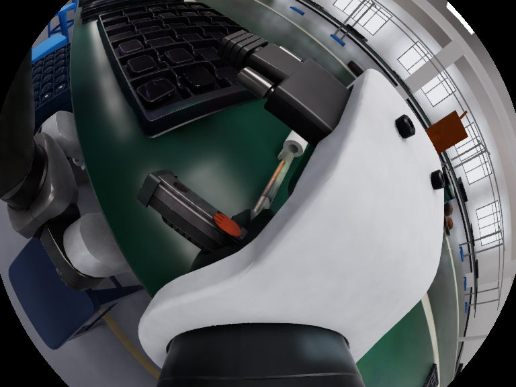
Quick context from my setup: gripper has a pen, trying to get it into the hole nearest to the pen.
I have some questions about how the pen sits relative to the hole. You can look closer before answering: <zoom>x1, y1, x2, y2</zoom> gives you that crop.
<zoom>230, 100, 330, 200</zoom>
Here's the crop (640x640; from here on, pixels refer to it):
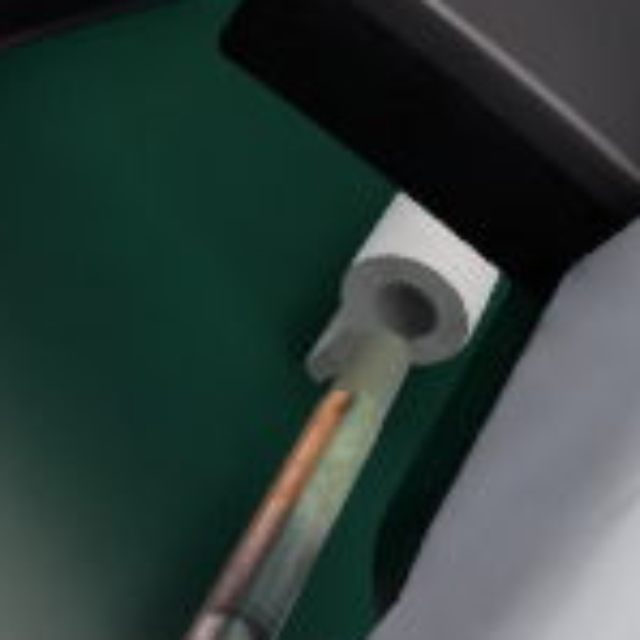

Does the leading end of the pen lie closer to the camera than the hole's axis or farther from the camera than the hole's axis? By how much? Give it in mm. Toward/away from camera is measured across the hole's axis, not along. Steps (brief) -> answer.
Leading end at (385, 349), hole at (404, 310)
Gap along the axis ≈ 18.4 mm
Pushed straight in, it lands at (420, 286)
Its miss has a component of 29.3 px closer to the camera
Scale that way ≈ 4.09 px/mm
Offset = 29.3 / 4.09 = 7.2 mm
So: closer, 7.2 mm

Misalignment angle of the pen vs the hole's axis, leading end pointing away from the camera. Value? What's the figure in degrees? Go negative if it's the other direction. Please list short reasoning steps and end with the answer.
Leading end at (385, 349)
50 mm back along its center line: (271, 561)
If it were straight, that would be at (260, 566)
The difference has a component of 9.3 px closer to the camera
At about 3.91 px/mm, that's 9.3 / 3.91 = 2.4 mm
Its rear end leans asin(2.4 / 50) = 3° that way, so its leading end points farther from the camera
So: +3

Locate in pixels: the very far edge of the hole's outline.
(392, 332)

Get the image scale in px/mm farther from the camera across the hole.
4.0

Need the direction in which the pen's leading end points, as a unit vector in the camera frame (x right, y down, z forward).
[0.43, -0.72, 0.54]
